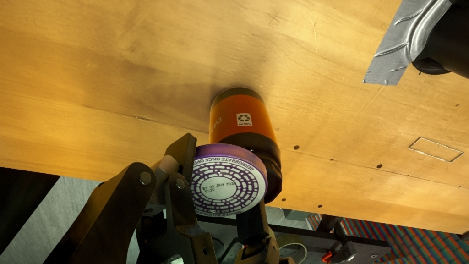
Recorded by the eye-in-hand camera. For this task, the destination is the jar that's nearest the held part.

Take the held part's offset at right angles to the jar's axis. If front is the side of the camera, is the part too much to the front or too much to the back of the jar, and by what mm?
Too much to the front, 37.6 mm.

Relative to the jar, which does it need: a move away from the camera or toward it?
away

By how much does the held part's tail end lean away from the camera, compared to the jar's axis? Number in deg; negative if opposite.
1
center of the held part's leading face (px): (218, 179)
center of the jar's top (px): (248, 189)
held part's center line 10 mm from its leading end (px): (218, 191)
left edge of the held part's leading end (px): (170, 182)
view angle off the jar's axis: 52 degrees
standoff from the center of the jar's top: 18.7 mm
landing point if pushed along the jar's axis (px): (218, 160)
